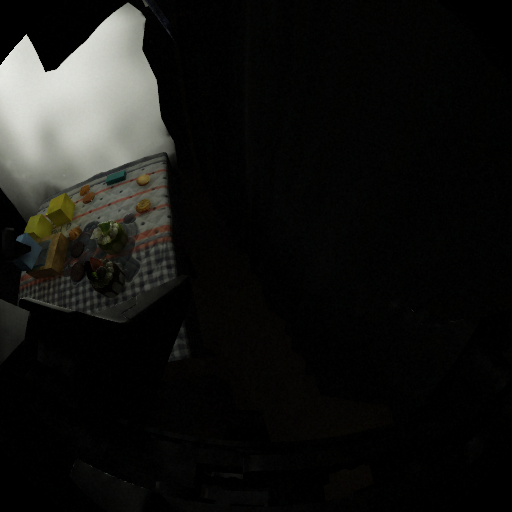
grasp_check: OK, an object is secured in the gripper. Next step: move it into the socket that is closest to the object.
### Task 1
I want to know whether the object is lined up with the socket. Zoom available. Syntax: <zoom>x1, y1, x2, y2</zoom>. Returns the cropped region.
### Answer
<zoom>0, 210, 100, 310</zoom>
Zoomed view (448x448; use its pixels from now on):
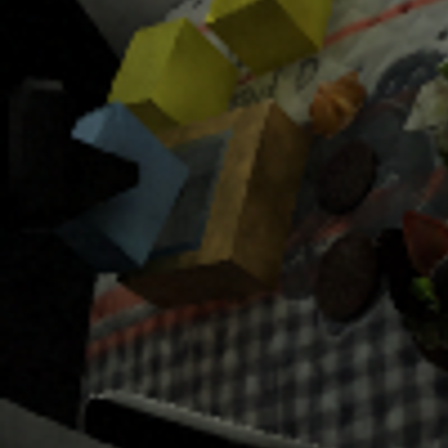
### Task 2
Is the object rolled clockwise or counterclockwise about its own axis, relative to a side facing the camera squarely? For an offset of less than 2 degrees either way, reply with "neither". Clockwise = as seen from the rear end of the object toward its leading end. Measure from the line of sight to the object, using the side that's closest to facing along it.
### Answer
Counterclockwise
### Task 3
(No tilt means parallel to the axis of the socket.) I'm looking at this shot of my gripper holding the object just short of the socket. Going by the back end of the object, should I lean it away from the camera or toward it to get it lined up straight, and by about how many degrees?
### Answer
Toward the camera, 12°
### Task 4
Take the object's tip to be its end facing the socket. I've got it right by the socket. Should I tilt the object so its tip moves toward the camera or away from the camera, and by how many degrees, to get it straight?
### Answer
Tip away from the camera, 12°
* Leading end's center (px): (144, 224)
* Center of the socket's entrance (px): (178, 196)
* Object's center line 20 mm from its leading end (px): (120, 202)
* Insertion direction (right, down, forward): [-0.04, 0.46, 0.89]
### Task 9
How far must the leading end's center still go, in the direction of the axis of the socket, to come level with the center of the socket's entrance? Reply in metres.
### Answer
Unclear at this size: about 0.000 to 0.048 m. A closer look would help.
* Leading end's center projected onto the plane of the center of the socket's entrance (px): (162, 236)
